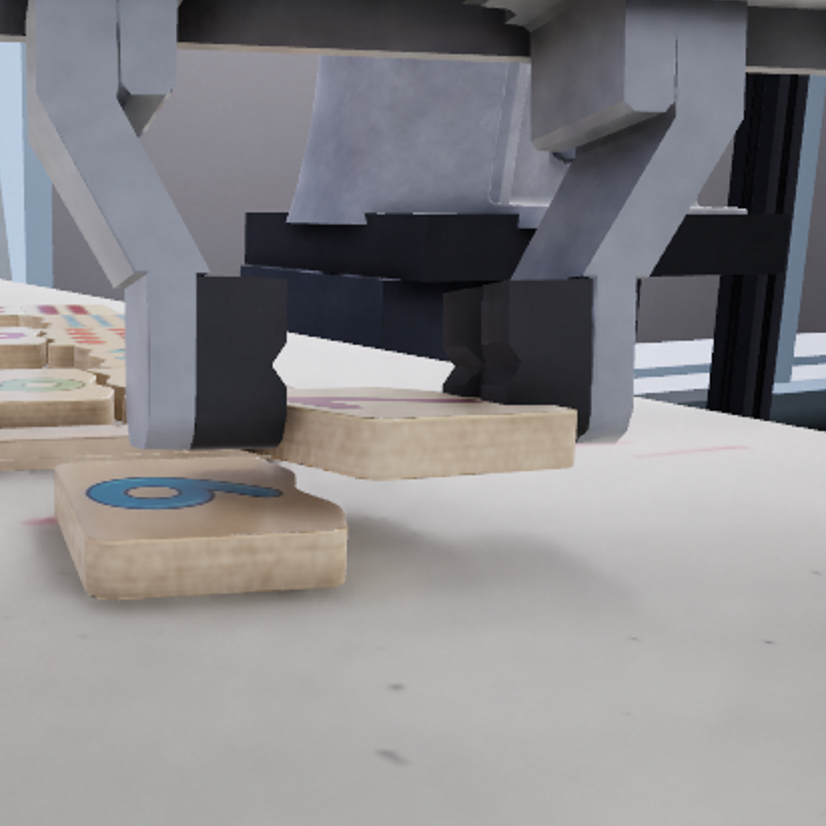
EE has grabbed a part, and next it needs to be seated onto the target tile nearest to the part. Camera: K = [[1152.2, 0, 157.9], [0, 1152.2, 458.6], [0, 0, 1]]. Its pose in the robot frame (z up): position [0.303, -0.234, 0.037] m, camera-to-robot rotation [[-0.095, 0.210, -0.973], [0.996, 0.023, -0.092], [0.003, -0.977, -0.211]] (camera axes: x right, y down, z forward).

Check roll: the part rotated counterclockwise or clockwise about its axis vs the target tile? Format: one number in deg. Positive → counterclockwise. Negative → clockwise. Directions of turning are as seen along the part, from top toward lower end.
14
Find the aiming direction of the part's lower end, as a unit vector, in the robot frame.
[0.08, 0.00, -1.00]
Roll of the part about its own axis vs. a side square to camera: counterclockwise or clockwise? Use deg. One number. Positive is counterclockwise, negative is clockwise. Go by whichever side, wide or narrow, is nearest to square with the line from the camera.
36
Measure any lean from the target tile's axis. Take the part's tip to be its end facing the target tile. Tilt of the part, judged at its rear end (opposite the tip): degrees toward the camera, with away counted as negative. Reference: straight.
-5°
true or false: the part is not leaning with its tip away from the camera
true
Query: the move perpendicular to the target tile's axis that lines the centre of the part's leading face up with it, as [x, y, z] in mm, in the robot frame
[3.7, -20.9, 0.0]
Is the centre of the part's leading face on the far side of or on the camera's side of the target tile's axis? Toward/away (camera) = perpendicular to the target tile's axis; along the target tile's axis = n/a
far side
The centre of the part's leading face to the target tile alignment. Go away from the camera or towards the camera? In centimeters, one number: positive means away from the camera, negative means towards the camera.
-0.41
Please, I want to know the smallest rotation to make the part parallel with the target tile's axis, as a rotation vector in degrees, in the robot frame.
[0, 5, 0]
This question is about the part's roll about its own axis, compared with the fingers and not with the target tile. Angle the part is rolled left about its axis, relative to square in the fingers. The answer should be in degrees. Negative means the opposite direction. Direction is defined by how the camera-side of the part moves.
-16
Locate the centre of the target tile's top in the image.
[192, 491]
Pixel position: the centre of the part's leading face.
[382, 452]
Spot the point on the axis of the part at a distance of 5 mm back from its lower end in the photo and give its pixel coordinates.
[384, 407]
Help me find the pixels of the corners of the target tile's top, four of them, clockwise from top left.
[49, 462], [270, 454], [372, 528], [86, 543]
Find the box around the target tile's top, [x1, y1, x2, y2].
[49, 454, 372, 543]
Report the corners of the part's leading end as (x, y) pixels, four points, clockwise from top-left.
[198, 440], [391, 431], [598, 466], [370, 482]
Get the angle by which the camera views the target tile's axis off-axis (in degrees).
76
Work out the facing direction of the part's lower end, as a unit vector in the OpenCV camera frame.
[-0.01, 0.99, 0.13]
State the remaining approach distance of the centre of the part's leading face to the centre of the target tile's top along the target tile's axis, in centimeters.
0.42 cm
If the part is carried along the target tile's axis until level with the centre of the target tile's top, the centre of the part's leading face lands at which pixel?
[380, 488]
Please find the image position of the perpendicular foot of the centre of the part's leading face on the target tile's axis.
[193, 455]
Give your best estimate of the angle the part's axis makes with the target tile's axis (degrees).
5
